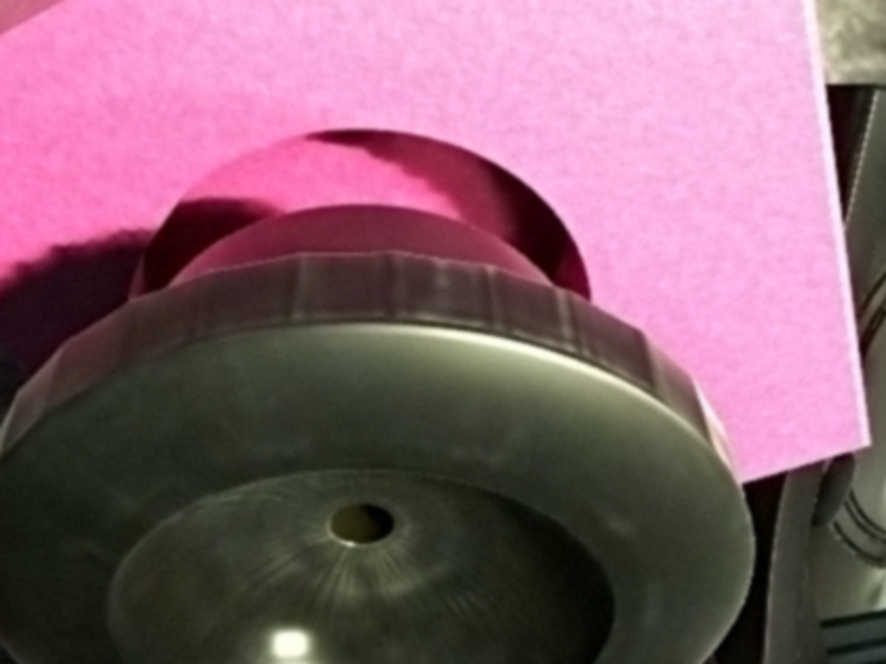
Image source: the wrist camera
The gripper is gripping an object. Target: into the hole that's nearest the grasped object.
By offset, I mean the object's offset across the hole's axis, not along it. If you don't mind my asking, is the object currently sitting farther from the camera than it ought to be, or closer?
closer
